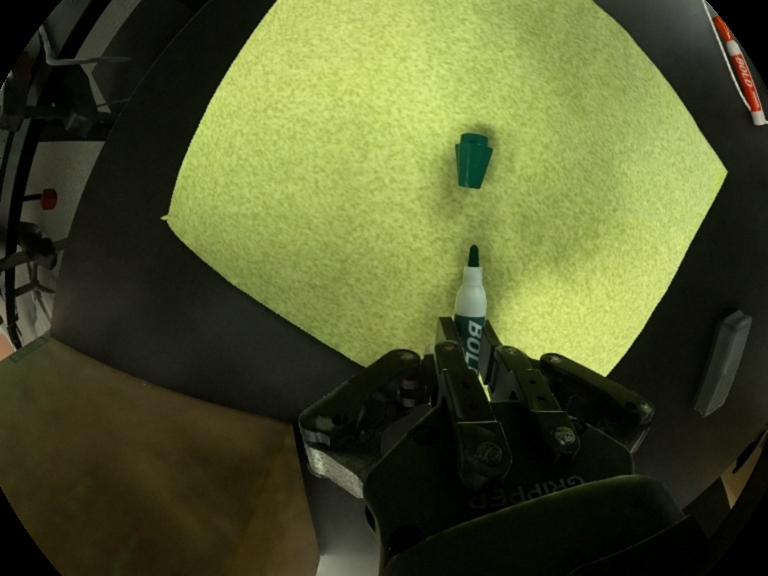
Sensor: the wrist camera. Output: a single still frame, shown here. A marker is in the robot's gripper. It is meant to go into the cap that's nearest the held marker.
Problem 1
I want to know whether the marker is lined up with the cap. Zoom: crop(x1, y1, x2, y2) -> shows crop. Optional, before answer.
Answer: crop(400, 140, 560, 300)
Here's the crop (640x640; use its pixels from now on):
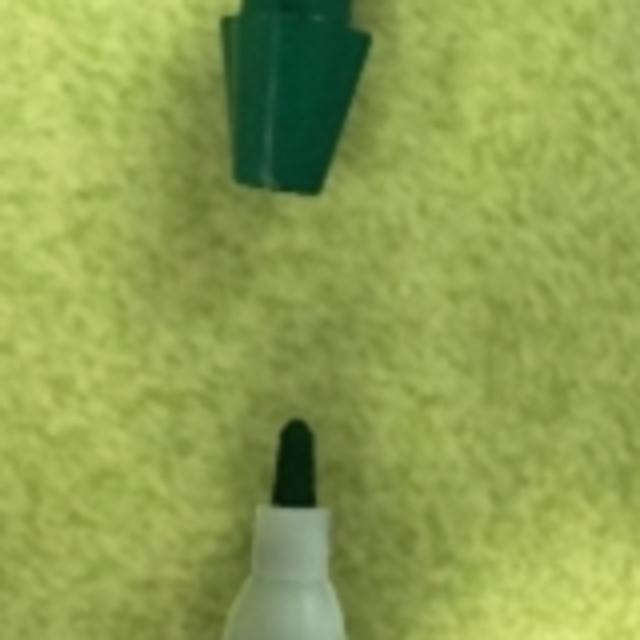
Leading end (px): (297, 418)
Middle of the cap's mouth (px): (276, 189)
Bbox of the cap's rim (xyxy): [235, 182, 316, 195]
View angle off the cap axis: 88 deg
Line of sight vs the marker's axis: 87 deg
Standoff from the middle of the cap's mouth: 29.9 mm
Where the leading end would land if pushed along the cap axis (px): (330, 196)
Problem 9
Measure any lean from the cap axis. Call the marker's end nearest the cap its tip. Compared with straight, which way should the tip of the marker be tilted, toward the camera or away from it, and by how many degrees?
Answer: Toward the camera, 11°
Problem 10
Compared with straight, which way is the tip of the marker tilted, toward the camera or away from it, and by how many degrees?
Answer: Away from the camera, 11°
